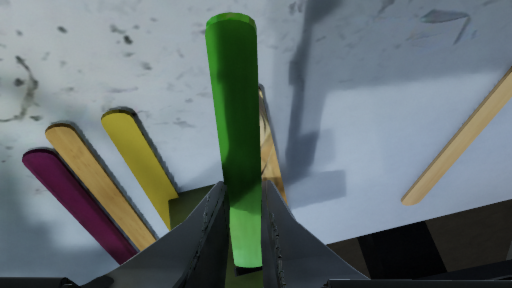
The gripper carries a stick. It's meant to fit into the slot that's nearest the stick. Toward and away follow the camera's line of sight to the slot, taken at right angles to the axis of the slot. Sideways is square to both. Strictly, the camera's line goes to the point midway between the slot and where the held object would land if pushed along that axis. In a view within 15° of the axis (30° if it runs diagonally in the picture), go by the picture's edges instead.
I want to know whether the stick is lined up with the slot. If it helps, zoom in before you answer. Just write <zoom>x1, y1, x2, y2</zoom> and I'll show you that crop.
<zoom>190, 188, 290, 288</zoom>
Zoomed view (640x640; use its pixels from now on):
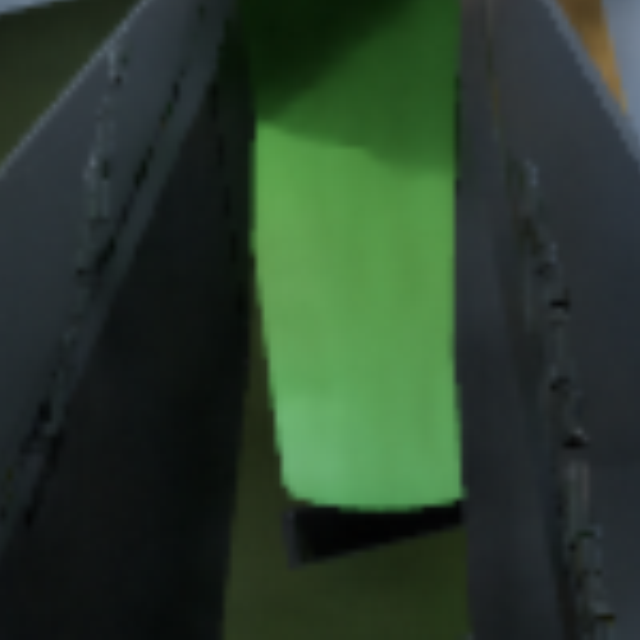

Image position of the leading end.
(381, 495)

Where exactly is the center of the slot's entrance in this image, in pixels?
(399, 512)

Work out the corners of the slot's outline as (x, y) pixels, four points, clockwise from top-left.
(291, 511), (496, 461), (507, 513), (300, 564)

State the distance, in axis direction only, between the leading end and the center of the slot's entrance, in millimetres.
3.8 mm

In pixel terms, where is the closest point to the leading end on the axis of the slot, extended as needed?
(388, 489)

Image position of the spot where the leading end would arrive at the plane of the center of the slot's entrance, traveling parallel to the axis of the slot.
(391, 518)

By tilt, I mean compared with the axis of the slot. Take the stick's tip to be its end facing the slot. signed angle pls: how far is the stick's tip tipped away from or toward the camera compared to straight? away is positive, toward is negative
+7°

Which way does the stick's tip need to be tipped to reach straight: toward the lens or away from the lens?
Toward the lens, by 7°.

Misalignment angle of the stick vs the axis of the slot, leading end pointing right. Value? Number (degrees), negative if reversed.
-6

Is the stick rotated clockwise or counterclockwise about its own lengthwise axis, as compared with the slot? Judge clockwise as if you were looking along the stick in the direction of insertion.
Clockwise

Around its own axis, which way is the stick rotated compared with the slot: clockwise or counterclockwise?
Clockwise

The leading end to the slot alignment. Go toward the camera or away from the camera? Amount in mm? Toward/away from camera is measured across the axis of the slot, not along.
Away, 0.2 mm
